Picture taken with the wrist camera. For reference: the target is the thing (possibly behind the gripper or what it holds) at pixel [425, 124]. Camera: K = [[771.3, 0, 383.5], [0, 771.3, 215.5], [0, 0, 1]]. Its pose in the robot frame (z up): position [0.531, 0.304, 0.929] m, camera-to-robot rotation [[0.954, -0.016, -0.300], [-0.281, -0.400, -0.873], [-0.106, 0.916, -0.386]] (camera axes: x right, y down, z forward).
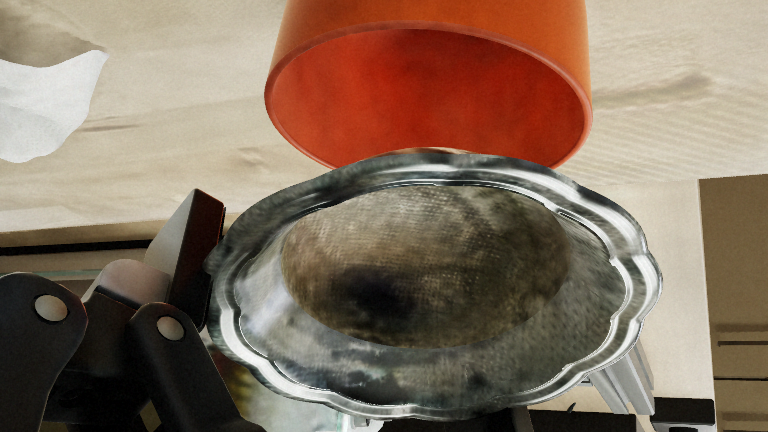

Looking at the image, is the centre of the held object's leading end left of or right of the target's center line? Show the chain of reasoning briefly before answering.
Leading end at (423, 211), target at (425, 124)
Gap along the axis ≈ 20.1 mm
Pushed straight in, it lands at (430, 133)
Its miss has a component of 6.6 px right
Scale that way ≈ 4.3 px/mm
Offset = 6.6 / 4.3 = 1.5 mm
=> Right
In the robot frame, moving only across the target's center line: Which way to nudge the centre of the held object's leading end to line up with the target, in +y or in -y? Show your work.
Move right ≈ -1.5 mm, along [0.96, -0.28, 0.00]
Move away from the camera ≈ -4.0 mm, along [-0.28, -0.96, 0.00]
y: -1.5 × -0.28 + -4.0 × -0.96 = 4.3 mm
=> +y
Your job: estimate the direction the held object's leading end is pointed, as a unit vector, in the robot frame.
[-0.19, -0.29, -0.94]
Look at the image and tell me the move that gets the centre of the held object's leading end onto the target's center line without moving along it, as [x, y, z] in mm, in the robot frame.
[-0.4, 4.3, 0.0]
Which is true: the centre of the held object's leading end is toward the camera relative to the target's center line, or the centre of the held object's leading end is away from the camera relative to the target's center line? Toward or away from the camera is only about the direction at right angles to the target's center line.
Away
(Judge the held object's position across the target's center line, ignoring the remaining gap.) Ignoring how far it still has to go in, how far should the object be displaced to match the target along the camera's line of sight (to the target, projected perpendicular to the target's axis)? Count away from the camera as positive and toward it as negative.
-4.0 mm
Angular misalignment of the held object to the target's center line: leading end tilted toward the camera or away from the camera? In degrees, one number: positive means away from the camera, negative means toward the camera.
19
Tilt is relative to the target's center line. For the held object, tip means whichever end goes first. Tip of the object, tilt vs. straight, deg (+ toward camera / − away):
-19°
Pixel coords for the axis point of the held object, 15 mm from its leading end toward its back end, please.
(426, 264)
